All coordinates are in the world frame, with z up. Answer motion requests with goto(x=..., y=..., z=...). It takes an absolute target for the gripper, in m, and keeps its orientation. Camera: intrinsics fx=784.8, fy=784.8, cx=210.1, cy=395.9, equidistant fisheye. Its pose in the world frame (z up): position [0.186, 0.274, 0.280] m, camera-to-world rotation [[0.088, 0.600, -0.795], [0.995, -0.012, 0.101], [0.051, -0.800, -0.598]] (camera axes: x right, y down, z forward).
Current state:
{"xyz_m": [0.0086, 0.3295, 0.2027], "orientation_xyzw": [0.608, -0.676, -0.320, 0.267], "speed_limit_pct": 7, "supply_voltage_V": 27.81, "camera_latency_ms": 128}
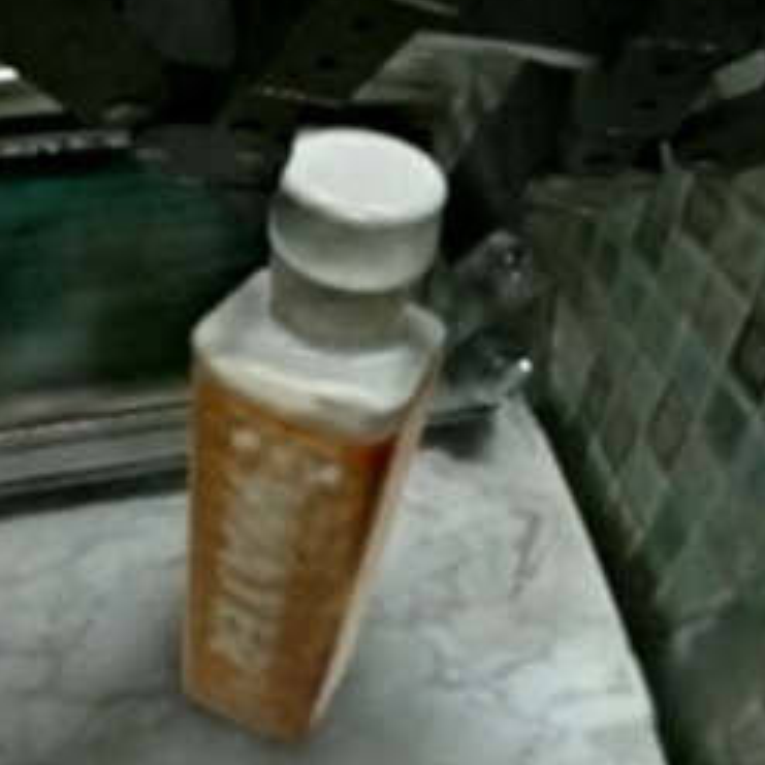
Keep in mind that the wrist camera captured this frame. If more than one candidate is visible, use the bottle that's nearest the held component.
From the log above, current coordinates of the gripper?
[0.0086, 0.3295, 0.2027]
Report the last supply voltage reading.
27.81 V
